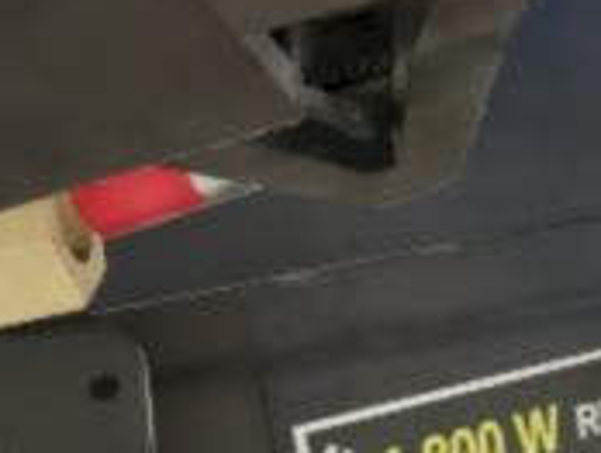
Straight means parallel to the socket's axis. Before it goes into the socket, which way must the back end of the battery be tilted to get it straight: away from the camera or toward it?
The back end must be tilted 12° away from the camera.
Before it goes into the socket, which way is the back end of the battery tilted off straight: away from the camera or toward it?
The back end is tilted 12° toward the camera.
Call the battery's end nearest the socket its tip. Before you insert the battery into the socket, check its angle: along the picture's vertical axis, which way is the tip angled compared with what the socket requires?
Down
